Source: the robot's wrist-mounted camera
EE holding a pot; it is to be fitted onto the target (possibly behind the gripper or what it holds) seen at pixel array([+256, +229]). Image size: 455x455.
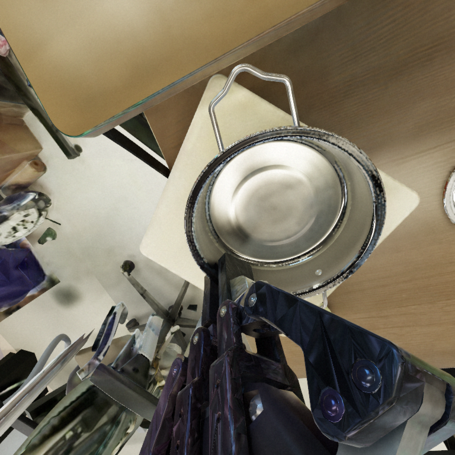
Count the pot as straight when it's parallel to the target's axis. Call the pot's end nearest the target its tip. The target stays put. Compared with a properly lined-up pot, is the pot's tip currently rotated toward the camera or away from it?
The tip is rotated 6° toward the camera.
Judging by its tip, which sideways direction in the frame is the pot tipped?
Left
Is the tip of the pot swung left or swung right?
It's swung left.
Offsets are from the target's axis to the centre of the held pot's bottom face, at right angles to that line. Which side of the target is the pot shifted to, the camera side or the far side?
The camera side, 24 mm.
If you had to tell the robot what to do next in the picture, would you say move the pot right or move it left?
I'd say move it left.
